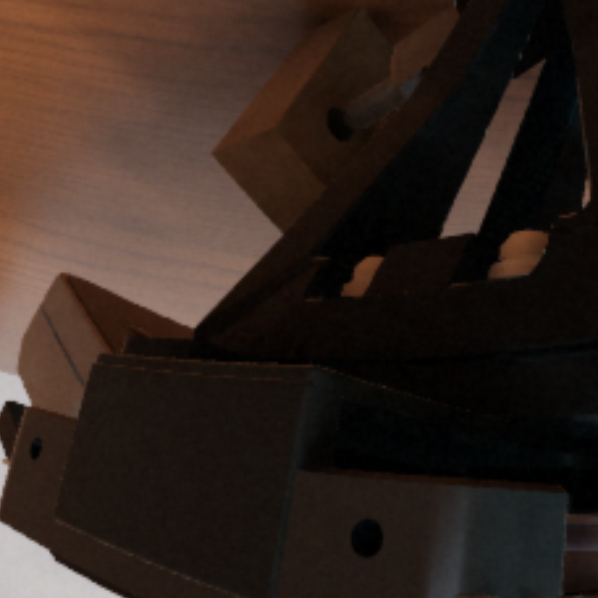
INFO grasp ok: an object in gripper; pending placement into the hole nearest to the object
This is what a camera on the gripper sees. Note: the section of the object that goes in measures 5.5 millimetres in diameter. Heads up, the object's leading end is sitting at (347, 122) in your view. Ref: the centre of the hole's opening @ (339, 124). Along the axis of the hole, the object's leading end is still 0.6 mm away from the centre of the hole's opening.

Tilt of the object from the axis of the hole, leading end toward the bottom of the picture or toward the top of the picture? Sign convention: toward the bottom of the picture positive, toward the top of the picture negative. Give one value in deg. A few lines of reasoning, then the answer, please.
Leading end at (347, 122)
10 mm back along its center line: (387, 96)
If it were straight, that would be at (387, 105)
The difference has a component of 8.9 px toward the top of the picture
At about 5.58 px/mm, that's 8.9 / 5.58 = 1.6 mm
Its back end leans asin(1.6 / 10) = 9° that way, so its leading end points toward the bottom of the picture
Final answer: 9
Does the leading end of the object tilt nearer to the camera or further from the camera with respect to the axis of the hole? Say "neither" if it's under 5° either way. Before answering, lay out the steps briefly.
If it were straight, the object would be seen about 51° from end-on
It's seen about 59° from end-on
Its back end leans 59 - 51 = 8° further from the camera, so its leading end points nearer to the camera
Final answer: Nearer
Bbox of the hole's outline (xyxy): [326, 106, 352, 141]
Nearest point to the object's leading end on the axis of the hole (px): (342, 123)
